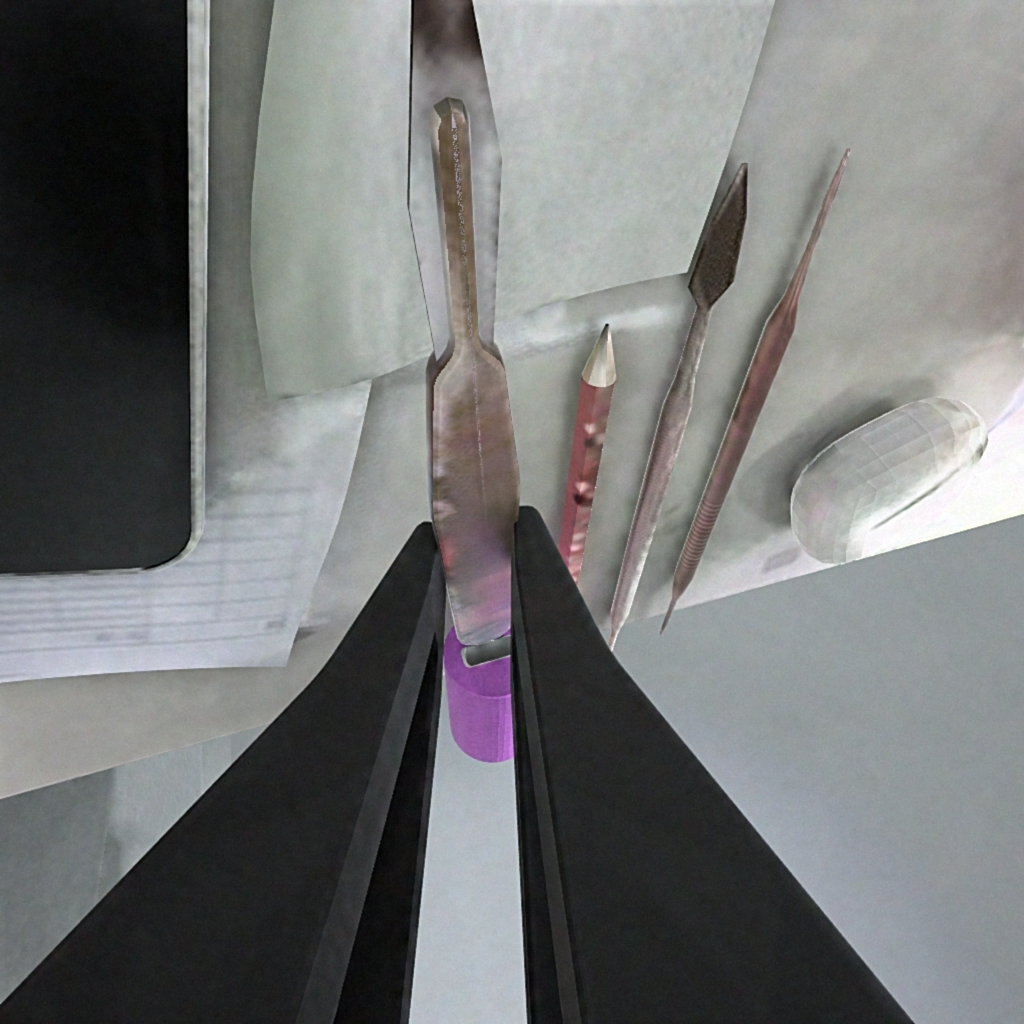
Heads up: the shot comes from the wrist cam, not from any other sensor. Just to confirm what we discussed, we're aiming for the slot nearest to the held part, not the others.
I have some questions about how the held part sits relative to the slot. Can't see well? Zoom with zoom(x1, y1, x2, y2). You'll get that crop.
zoom(290, 450, 630, 790)
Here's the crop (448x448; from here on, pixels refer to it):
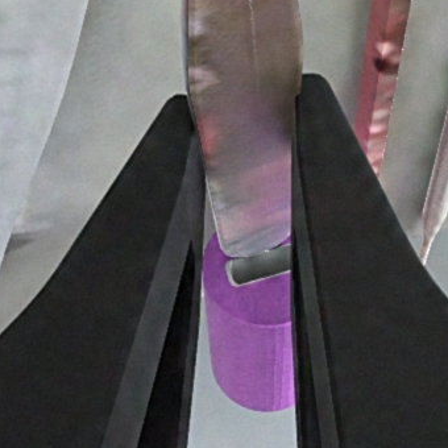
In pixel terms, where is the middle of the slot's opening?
(268, 263)
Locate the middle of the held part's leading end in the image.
(256, 247)
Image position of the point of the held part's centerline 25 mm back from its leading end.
(254, 212)
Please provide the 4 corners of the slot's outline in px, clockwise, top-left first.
(227, 262), (300, 241), (309, 264), (234, 286)
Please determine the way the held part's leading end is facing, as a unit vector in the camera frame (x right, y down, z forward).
[-0.02, 0.38, 0.92]
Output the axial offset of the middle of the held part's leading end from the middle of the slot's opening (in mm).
12.9 mm
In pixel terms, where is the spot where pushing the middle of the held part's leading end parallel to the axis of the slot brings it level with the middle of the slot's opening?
(256, 283)
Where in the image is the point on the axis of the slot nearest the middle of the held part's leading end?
(269, 227)
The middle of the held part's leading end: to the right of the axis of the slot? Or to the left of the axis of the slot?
Left
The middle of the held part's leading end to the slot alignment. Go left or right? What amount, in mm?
Right, 2.1 mm
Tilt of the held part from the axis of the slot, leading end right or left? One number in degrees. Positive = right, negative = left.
0
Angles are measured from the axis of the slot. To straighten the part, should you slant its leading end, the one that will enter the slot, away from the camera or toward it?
toward
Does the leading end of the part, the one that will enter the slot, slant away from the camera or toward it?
away
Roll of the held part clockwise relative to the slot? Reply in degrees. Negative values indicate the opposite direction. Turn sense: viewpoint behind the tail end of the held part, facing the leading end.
0
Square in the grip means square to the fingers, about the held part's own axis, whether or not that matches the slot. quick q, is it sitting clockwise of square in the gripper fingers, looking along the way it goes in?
no
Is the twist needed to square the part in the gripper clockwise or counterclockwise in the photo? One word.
clockwise
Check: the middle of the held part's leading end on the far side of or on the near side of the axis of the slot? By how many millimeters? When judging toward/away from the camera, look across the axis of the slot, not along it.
Near side, 4.1 mm
